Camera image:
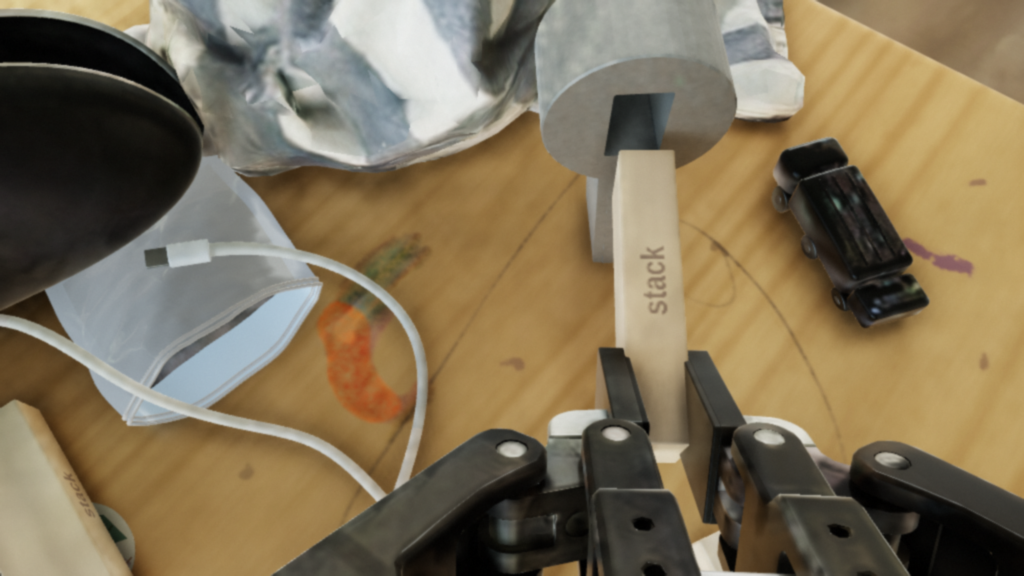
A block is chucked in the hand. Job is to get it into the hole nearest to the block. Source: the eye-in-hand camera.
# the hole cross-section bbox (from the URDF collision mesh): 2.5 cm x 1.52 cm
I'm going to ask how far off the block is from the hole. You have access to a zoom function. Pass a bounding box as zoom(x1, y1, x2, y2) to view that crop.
zoom(430, 6, 1000, 576)
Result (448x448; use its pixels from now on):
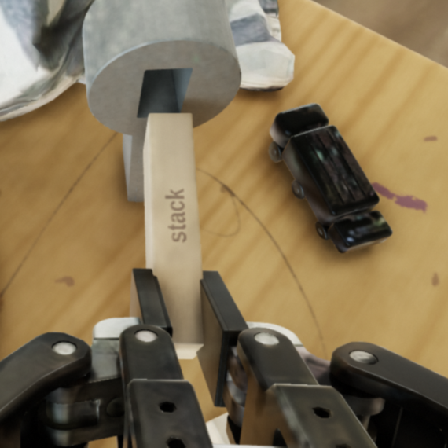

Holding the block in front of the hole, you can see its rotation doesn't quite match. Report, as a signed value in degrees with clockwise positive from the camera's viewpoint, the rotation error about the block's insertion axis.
-2 degrees

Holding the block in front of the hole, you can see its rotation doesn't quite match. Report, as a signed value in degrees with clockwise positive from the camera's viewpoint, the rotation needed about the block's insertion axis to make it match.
+2 degrees

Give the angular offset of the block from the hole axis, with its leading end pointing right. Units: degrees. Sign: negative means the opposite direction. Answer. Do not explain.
5

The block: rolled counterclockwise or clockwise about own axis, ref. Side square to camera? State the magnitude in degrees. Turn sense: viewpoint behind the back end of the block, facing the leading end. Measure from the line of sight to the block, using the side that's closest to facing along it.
8° clockwise

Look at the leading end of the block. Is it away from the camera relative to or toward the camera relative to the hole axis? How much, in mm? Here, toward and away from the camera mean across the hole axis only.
12.2 mm away

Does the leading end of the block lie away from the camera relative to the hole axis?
Yes

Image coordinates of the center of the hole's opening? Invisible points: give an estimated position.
(163, 94)

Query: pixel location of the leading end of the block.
(166, 132)

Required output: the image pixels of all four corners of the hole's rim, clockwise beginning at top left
(144, 70), (193, 67), (179, 116), (136, 118)

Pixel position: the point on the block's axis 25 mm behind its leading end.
(169, 197)

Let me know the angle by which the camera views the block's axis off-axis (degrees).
58

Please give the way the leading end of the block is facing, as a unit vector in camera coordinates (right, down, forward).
[0.03, -0.92, 0.39]

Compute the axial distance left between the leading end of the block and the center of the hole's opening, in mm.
6.9

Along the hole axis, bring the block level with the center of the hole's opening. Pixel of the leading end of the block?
(163, 115)

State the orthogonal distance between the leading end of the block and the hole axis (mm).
12.2
